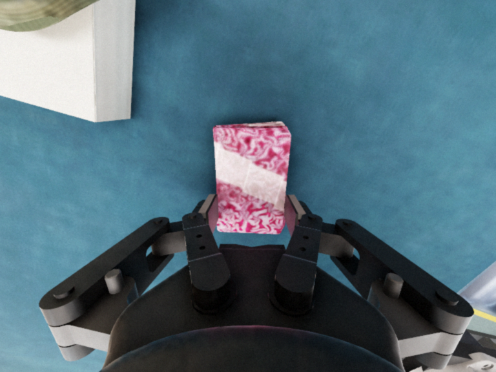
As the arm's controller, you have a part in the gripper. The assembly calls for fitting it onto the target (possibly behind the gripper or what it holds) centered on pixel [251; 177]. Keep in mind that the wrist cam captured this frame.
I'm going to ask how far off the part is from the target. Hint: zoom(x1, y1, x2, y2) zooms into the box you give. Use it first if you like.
zoom(160, 80, 360, 280)
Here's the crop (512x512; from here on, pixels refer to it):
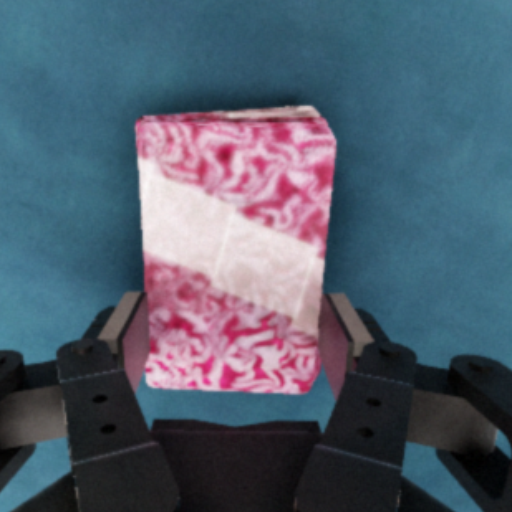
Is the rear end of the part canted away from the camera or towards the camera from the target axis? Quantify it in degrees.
towards, 6.8°
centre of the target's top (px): (234, 250)
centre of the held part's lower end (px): (234, 259)
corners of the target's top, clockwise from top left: (136, 120), (326, 113), (314, 354), (161, 358)
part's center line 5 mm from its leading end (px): (234, 263)
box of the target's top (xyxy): [136, 113, 326, 358]
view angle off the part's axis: 15.3°
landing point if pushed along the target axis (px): (234, 251)
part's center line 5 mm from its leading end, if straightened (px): (235, 265)
